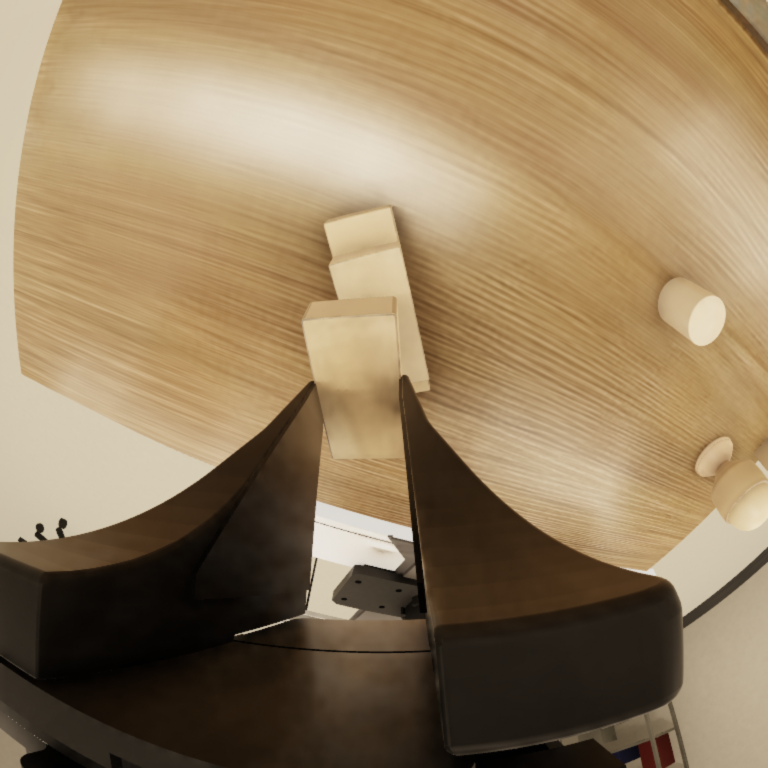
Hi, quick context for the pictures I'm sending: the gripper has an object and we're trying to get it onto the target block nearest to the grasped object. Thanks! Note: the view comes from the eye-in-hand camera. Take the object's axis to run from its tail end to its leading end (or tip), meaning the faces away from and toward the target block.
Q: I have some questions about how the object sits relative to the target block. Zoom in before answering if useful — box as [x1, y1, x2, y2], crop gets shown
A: [210, 180, 550, 520]
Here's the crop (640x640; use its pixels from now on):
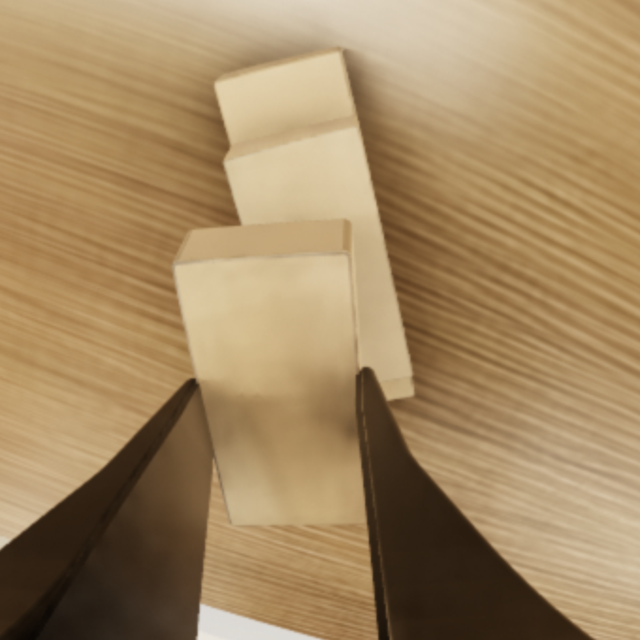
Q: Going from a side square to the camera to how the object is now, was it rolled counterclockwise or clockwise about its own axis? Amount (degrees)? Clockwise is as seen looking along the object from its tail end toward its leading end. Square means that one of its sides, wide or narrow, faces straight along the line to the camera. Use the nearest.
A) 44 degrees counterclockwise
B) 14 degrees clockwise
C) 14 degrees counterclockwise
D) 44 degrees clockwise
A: C
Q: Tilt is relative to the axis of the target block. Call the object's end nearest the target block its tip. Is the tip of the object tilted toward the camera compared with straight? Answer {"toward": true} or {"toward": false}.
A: {"toward": true}
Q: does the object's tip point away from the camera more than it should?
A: no
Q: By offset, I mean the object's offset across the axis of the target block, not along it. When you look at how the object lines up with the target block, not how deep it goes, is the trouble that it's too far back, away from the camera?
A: Yes
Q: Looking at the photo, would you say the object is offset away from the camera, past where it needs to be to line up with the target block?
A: Yes
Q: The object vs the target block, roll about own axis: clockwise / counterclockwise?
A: clockwise
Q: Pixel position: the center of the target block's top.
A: (323, 273)
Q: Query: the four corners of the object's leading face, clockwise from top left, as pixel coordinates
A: (186, 229), (351, 217), (368, 478), (236, 483)
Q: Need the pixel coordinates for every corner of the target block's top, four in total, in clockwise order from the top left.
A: (219, 158), (359, 124), (414, 377), (293, 401)
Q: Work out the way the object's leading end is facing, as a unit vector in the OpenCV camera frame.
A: [0.04, -0.56, 0.83]
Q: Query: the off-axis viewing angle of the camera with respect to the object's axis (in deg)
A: 33 degrees
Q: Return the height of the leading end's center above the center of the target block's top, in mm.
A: 25.1 mm
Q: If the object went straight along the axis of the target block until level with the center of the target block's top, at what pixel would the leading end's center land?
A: (293, 311)
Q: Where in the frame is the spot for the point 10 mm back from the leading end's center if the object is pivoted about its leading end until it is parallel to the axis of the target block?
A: (282, 393)
